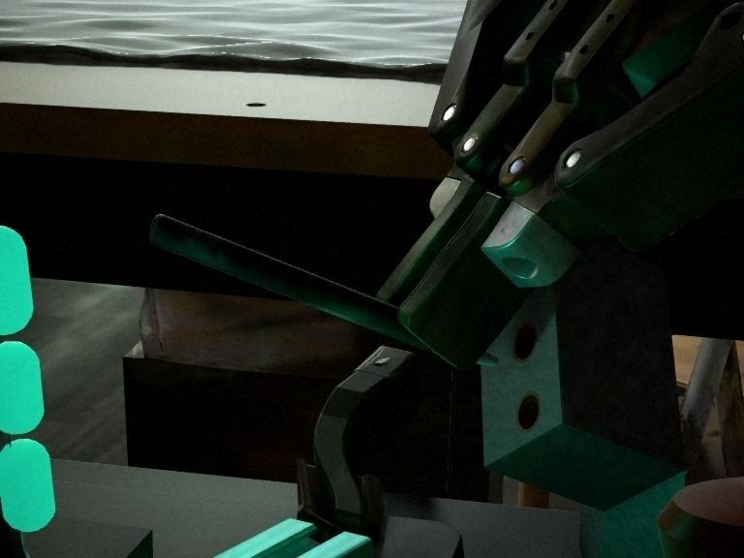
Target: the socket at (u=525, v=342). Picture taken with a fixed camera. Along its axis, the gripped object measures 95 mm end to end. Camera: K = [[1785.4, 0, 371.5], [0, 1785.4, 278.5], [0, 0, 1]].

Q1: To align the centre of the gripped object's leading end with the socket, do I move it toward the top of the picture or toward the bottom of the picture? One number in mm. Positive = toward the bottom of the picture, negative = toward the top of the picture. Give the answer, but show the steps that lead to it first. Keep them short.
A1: Leading end at [495, 361], socket at [525, 342]
Gap along the axis ≈ 6.1 mm
Pushed straight in, it lands at [515, 369]
Its miss has a component of 28.6 px toward the bottom of the picture
Scale that way ≈ 4.13 px/mm
Offset = 28.6 / 4.13 = 6.9 mm
So: -6.9
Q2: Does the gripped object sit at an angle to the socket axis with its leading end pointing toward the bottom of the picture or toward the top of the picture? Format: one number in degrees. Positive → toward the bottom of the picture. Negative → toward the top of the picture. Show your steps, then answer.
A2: Leading end at [495, 361]
50 mm back along its center line: [324, 296]
If it were straight, that would be at [326, 294]
The difference has a component of 2.6 px toward the bottom of the picture
At about 4.41 px/mm, that's 2.6 / 4.41 = 0.6 mm
Its rear end leans asin(0.6 / 50) = 1° that way, so its leading end points toward the top of the picture
So: -1
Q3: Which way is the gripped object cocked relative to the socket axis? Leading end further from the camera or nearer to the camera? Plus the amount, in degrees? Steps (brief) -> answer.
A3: Leading end at [495, 361]
50 mm back along its center line: [324, 296]
If it were straight, that would be at [326, 294]
The difference has a component of 1.2 px further from the camera
At about 2.12 px/mm, that's 1.2 / 2.12 = 0.6 mm
Its rear end leans asin(0.6 / 50) = 1° that way, so its leading end points nearer to the camera
So: 1° nearer
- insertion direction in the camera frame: [0.80, 0.33, 0.50]
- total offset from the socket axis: 6.9 mm
